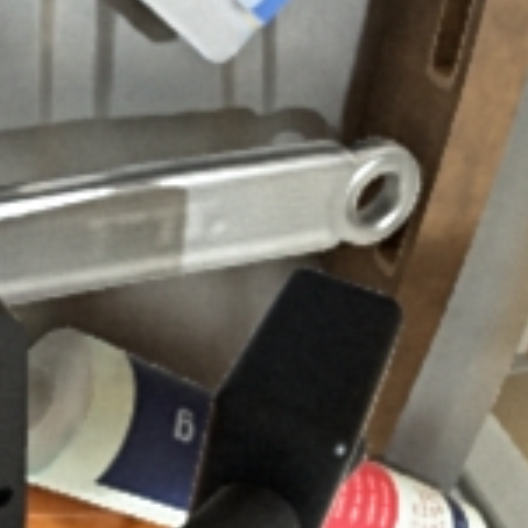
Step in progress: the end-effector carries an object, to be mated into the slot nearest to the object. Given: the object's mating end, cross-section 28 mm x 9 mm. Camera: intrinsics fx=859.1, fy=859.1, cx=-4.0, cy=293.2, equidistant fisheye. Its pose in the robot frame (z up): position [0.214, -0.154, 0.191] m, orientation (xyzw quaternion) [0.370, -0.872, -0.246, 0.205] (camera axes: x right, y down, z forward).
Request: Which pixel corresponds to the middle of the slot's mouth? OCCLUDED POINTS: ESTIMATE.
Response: (398, 216)

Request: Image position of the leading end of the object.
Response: (411, 185)

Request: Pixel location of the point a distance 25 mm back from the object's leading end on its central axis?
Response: (338, 196)

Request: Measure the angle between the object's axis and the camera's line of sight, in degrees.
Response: 50

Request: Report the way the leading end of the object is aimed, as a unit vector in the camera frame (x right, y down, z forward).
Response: [0.97, -0.17, 0.19]

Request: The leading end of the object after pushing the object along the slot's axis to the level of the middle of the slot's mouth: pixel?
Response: (416, 185)

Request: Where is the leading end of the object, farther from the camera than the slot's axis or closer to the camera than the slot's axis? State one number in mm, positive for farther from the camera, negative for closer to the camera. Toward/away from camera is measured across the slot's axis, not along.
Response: -9

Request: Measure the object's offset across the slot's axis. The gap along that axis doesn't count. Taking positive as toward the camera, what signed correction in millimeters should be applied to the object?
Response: -9 mm

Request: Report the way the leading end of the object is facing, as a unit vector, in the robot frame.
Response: [-0.63, -0.77, -0.08]

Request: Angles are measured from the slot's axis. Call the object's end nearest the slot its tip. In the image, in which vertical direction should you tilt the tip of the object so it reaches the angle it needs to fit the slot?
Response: Down

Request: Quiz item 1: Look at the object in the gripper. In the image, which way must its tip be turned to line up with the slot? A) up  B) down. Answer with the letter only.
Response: B

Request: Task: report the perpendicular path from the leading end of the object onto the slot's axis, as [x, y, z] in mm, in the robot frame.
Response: [-8.5, 8.2, -3.2]

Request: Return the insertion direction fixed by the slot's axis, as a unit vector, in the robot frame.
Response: [-0.70, -0.72, 0.00]

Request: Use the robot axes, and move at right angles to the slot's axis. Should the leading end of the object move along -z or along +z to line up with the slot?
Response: -z

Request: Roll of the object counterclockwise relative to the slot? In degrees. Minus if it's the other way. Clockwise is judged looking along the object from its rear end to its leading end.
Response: -1

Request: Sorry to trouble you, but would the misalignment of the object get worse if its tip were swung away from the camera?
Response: Yes

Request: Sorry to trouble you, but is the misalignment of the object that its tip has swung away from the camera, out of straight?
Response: Yes

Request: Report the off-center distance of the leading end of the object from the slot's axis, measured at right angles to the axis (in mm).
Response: 12
